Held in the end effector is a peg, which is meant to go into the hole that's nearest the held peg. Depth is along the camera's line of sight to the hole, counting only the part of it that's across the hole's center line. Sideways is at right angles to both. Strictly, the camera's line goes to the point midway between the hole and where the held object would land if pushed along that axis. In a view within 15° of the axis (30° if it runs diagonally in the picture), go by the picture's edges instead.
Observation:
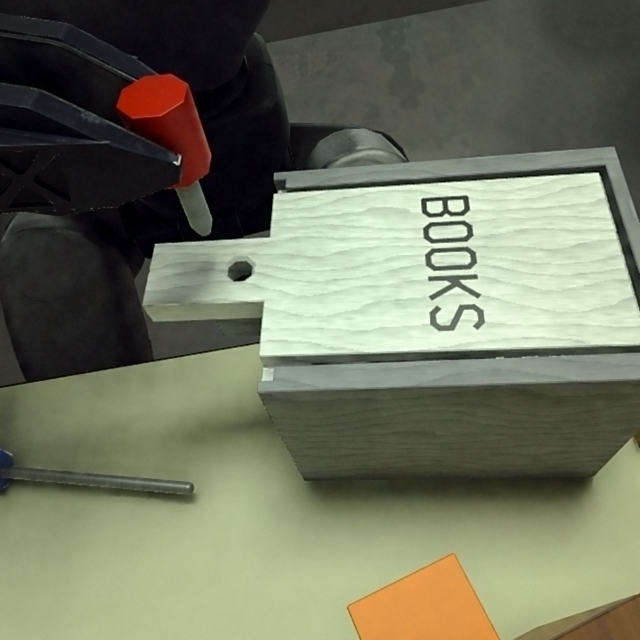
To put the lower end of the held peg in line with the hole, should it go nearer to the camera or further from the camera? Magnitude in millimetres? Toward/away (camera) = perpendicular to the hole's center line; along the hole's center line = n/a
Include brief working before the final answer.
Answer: Lower end at (205, 232), hole at (239, 269)
Gap along the axis ≈ 10.7 mm
Pushed straight in, it lands at (216, 255)
Its miss has a component of 21.3 px further from the camera
Scale that way ≈ 2.71 px/mm
Offset = 21.3 / 2.71 = 7.9 mm
Final answer: Nearer, 7.9 mm
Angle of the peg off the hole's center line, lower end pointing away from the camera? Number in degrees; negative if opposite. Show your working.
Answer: Lower end at (205, 232)
30 mm back along its center line: (171, 144)
If it were straight, that would be at (167, 149)
The difference has a component of 4.6 px further from the camera
At about 2.88 px/mm, that's 4.6 / 2.88 = 1.6 mm
Its top leans asin(1.6 / 30) = 3° that way, so its lower end points nearer to the camera
Final answer: -3
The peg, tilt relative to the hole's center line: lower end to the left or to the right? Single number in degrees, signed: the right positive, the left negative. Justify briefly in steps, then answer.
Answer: Lower end at (205, 232)
30 mm back along its center line: (171, 144)
If it were straight, that would be at (167, 149)
The difference has a component of 5.4 px to the right
At about 4.34 px/mm, that's 5.4 / 4.34 = 1.2 mm
Its top leans asin(1.2 / 30) = 2° that way, so its lower end points to the left
Final answer: -2
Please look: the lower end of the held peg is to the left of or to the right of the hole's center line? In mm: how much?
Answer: Left, 4.6 mm
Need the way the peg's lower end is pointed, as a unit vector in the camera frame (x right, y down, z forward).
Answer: [0.11, 0.56, 0.82]
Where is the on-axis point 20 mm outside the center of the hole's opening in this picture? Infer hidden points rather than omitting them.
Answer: (220, 223)
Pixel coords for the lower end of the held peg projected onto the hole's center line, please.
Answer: (229, 245)
